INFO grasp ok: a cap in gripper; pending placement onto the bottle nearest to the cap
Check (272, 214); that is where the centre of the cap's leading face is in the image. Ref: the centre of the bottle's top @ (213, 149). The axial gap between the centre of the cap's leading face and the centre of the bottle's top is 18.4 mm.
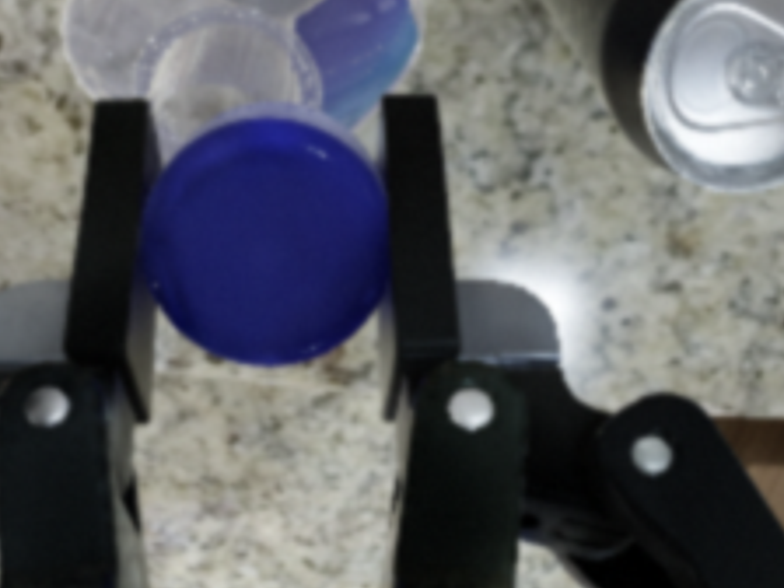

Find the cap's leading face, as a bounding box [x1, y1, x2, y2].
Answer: [159, 101, 386, 323]
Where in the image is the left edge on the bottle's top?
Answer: (131, 135)
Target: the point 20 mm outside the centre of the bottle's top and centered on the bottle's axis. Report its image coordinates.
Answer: (198, 215)
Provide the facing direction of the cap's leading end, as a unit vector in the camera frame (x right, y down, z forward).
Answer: [0.07, -0.09, 0.99]
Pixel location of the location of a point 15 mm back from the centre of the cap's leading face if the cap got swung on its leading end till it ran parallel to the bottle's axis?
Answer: (266, 275)
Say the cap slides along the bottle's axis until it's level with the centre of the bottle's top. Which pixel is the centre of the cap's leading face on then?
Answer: (278, 153)
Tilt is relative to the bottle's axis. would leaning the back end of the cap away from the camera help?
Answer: yes
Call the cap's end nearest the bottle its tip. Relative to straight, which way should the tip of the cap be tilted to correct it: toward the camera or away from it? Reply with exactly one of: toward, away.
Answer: toward
